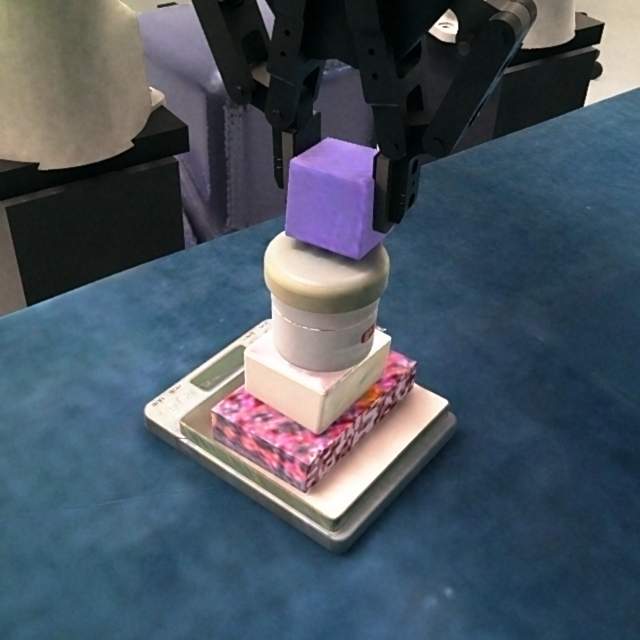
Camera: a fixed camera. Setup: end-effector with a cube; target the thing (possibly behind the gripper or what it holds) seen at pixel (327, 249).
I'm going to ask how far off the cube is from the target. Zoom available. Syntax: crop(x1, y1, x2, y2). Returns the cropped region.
crop(250, 80, 500, 330)
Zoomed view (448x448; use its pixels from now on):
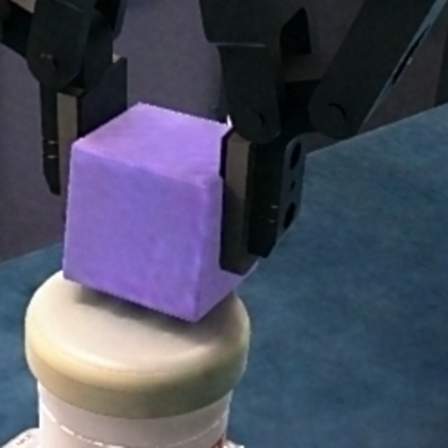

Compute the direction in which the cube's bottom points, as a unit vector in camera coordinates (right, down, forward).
[-0.09, 0.84, 0.54]

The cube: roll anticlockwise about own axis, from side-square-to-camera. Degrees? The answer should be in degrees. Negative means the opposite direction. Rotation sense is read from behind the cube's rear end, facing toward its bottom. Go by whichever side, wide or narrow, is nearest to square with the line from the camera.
-23

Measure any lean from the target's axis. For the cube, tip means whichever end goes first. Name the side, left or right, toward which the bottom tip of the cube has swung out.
left

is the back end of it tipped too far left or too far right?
right

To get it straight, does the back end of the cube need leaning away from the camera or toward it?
Toward the camera

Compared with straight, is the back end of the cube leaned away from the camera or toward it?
Away from the camera

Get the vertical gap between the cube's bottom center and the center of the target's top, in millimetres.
3.1 mm

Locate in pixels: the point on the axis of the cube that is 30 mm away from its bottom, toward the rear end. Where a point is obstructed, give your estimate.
x=171, y=161

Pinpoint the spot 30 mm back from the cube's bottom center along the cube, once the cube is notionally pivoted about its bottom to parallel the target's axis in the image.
x=165, y=166

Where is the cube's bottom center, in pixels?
x=159, y=274

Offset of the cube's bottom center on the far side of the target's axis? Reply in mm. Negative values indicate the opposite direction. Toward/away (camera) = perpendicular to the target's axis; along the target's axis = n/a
8.8

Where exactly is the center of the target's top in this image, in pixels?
x=138, y=303

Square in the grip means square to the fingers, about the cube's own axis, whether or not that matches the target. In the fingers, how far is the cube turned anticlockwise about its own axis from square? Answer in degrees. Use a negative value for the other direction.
1

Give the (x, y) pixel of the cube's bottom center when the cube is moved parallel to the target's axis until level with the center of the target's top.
x=158, y=285

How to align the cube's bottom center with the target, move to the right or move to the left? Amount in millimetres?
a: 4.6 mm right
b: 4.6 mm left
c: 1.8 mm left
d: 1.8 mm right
b

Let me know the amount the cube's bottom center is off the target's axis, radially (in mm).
9.9 mm
